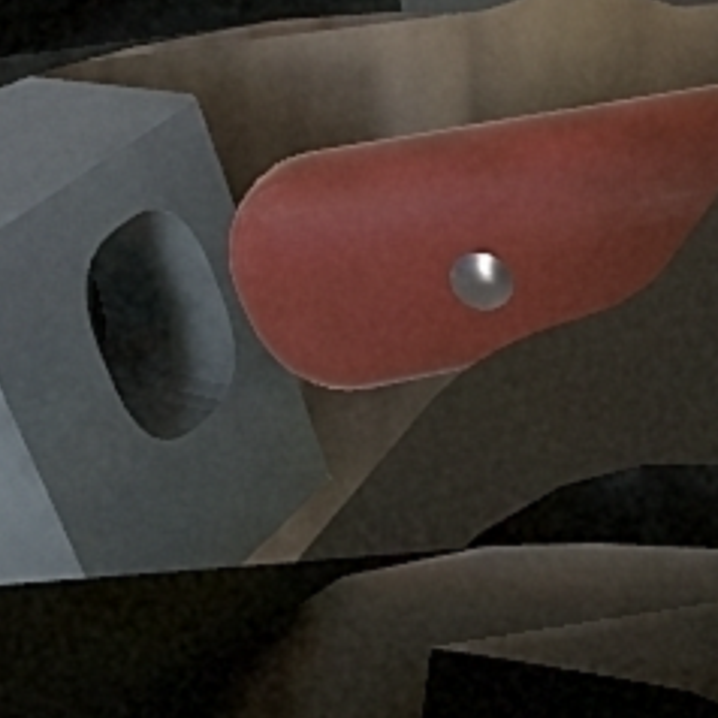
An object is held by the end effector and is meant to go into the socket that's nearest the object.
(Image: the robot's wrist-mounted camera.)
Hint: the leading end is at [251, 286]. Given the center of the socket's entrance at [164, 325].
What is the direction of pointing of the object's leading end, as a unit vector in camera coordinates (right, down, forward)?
[-0.96, 0.18, 0.22]

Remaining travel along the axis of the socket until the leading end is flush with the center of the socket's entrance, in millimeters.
10.3 mm

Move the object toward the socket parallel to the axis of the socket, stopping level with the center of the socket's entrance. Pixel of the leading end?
[150, 268]

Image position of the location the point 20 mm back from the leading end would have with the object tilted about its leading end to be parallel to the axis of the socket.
[474, 328]

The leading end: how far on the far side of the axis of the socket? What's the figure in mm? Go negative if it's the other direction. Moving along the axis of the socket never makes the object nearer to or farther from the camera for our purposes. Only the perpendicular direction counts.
-2.6

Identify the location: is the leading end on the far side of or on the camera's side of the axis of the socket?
camera's side

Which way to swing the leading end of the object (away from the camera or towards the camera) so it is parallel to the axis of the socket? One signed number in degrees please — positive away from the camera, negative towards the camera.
14

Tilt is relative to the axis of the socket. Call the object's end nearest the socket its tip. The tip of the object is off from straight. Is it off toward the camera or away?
toward

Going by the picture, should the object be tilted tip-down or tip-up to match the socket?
tip-up
